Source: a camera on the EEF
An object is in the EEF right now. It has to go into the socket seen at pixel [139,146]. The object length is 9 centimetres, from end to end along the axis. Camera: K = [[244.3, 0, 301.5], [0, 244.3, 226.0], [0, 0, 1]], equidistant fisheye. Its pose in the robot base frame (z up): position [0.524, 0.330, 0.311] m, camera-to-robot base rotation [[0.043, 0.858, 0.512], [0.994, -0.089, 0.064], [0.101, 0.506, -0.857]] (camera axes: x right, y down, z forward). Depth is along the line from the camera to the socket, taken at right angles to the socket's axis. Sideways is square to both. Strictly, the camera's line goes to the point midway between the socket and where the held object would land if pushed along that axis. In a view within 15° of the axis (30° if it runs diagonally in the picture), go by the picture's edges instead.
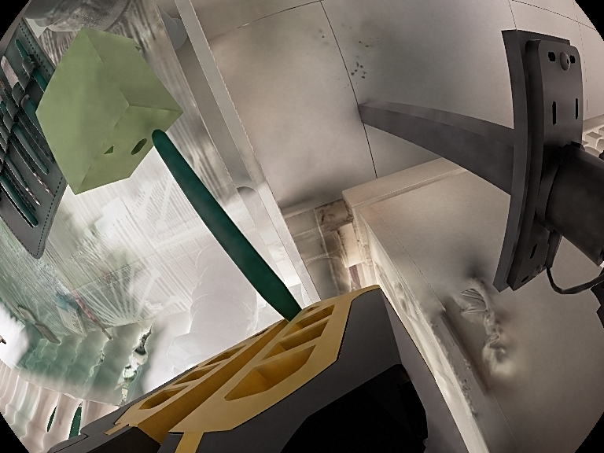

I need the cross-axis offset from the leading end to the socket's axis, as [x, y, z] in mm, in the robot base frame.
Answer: [5.6, -7.4, -1.8]
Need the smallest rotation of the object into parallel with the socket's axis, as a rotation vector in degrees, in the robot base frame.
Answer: [-3, 4, 0]
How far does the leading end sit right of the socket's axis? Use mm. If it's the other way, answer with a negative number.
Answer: 7.1
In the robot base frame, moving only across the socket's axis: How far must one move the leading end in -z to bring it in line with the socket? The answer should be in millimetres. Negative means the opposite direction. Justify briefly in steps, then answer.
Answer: Move right ≈ -7.1 mm, along [-0.39, 0.78, -0.49]
Move away from the camera ≈ 6.2 mm, along [0.45, -0.30, -0.84]
z: -7.1 × -0.49 + 6.2 × -0.84 = -1.7 mm
=> 1.7
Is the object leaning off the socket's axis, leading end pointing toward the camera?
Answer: No
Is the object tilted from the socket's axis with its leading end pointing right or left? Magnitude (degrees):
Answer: Right, 3°
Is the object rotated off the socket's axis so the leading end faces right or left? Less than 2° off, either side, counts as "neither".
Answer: Right
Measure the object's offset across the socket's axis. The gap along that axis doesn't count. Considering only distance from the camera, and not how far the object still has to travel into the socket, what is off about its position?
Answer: It is too close to the camera
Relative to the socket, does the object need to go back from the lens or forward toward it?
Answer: Back from the lens, 6.2 mm.
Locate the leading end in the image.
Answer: (155, 131)
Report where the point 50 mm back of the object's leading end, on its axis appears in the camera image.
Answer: (248, 260)
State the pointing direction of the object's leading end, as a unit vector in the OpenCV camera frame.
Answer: [-0.59, -0.79, -0.17]
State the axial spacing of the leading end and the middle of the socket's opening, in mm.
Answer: 2.2 mm
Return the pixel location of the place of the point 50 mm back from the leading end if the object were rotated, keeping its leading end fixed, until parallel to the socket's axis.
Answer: (253, 253)
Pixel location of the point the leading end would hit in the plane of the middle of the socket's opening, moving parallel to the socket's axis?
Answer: (151, 126)
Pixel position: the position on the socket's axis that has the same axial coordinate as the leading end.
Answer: (142, 151)
